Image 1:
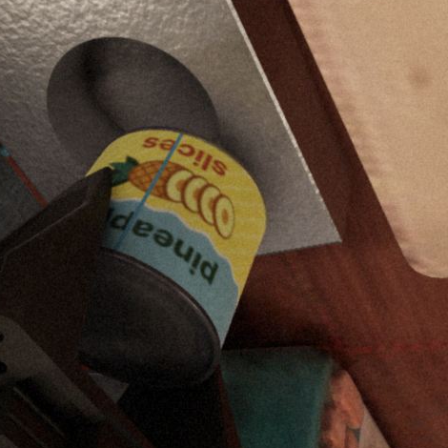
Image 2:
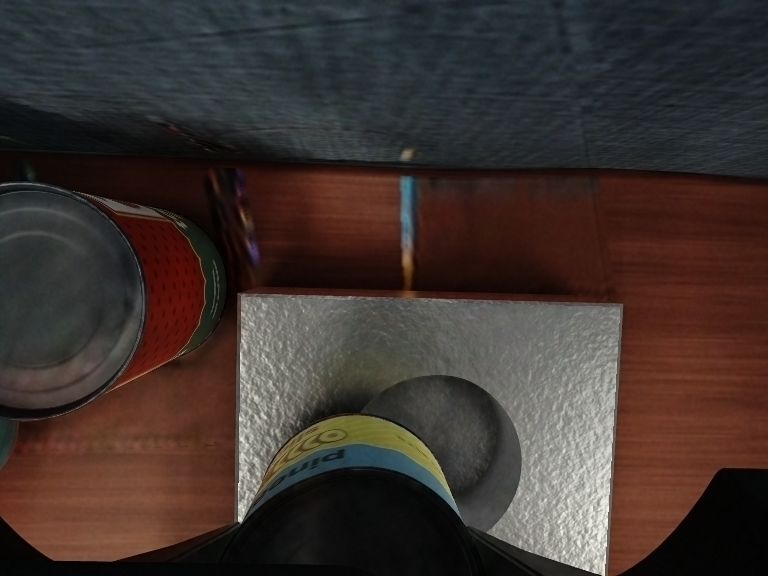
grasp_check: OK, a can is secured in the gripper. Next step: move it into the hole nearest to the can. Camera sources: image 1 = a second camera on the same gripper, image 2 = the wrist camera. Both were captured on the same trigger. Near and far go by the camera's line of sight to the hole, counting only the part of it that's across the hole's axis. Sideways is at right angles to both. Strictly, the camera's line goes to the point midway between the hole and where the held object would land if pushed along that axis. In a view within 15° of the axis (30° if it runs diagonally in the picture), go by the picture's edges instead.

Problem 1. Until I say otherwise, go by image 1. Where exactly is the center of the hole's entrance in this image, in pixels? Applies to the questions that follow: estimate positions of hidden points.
[130, 124]

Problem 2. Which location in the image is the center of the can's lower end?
[178, 201]

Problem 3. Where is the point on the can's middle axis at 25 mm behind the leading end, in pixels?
[153, 251]

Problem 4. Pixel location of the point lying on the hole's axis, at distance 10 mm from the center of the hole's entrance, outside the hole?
[120, 140]

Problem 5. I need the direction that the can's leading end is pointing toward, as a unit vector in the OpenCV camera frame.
[0.34, -0.67, 0.66]

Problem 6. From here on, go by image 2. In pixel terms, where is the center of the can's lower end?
[355, 508]

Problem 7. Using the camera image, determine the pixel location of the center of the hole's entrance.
[432, 463]

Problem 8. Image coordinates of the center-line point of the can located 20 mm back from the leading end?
[353, 537]

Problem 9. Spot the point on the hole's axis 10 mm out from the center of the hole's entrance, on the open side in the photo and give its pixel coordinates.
[436, 475]

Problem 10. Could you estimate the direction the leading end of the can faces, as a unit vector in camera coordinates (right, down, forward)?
[-0.03, -0.01, 1.00]

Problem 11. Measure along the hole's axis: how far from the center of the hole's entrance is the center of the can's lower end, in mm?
14 mm

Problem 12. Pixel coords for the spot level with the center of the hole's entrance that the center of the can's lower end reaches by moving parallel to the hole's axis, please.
[355, 490]

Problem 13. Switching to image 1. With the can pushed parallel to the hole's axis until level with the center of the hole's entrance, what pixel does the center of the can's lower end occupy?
[189, 178]

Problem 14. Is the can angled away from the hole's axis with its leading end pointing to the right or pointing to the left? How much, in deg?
1 degree right

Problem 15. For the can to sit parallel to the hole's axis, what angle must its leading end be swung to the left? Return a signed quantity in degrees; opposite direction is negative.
1

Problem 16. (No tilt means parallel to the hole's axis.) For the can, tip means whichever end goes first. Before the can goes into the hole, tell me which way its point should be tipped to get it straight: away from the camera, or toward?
Away

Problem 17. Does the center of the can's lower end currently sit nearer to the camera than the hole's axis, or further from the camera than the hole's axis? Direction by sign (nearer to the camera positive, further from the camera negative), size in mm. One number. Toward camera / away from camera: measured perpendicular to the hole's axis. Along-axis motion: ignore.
-8

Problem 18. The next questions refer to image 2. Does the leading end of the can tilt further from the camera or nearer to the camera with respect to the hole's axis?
Further

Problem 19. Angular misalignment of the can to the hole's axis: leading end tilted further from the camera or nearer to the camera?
Further

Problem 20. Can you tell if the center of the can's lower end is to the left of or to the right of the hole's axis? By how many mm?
29 mm left

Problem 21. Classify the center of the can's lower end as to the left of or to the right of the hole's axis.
Left
